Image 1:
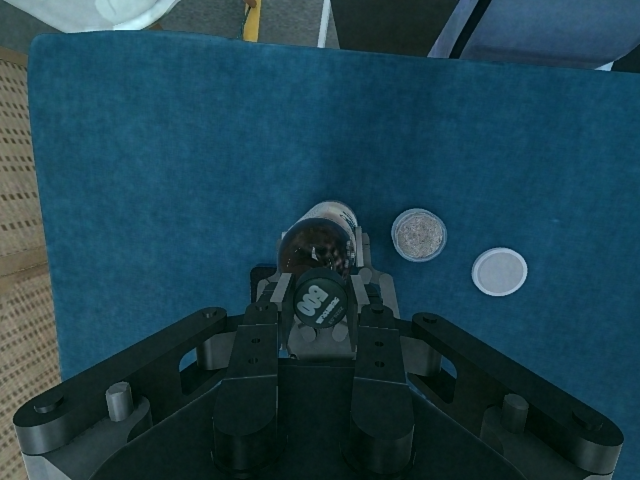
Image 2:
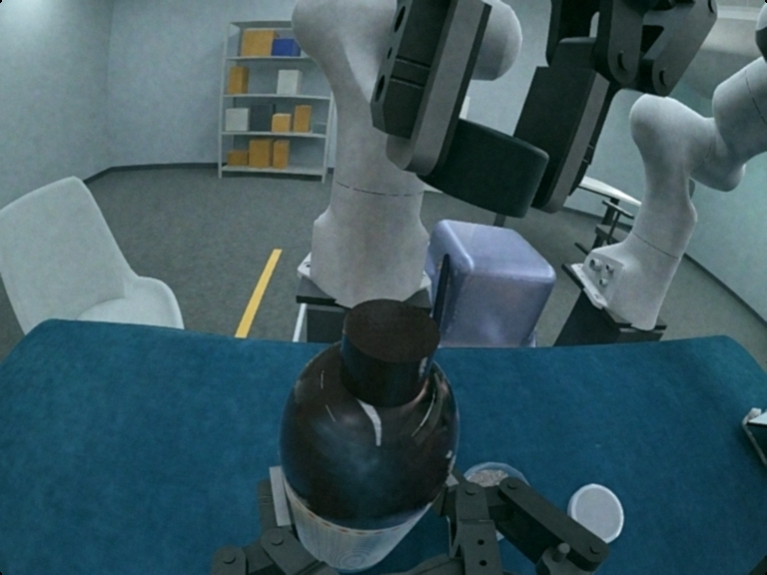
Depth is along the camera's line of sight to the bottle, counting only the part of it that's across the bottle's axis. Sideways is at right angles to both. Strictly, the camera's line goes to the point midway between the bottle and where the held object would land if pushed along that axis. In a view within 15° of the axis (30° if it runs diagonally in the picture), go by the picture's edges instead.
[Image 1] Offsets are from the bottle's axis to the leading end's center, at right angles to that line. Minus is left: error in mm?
12 mm
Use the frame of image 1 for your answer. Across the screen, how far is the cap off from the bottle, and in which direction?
12 mm to the right
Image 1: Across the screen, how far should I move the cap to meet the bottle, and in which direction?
12 mm to the left
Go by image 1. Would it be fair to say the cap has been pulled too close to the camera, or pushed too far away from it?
pulled
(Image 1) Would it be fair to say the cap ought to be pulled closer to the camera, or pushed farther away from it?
pushed
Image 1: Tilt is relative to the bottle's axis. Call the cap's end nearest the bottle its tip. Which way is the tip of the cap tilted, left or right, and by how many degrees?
Left, 6 degrees
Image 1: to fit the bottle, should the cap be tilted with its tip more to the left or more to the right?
right
